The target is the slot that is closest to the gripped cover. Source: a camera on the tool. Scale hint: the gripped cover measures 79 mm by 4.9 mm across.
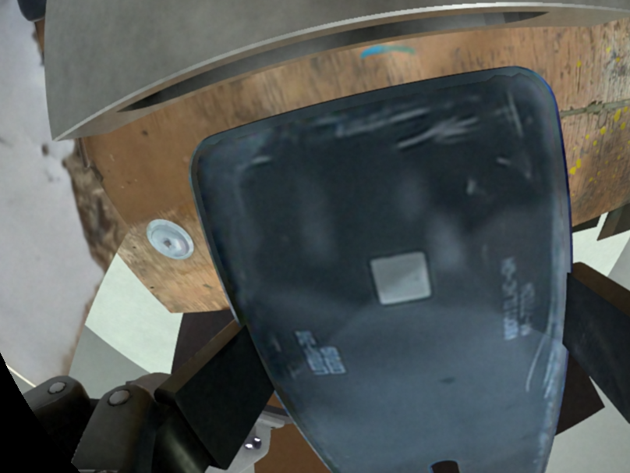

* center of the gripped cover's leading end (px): [351, 96]
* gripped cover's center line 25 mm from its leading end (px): [379, 224]

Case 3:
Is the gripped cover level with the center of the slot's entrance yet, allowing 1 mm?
no
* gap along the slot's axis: 9.9 mm
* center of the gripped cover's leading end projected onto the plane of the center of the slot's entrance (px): [340, 46]
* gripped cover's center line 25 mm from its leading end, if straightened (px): [380, 219]
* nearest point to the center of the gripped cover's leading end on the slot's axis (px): [338, 98]

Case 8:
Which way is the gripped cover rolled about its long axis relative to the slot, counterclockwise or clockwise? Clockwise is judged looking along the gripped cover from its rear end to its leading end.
counterclockwise

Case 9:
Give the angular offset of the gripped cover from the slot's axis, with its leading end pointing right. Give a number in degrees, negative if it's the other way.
+1

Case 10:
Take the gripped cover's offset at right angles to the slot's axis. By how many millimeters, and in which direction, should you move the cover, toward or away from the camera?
5.1 mm toward the camera

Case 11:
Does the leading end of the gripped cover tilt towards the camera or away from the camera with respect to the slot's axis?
away
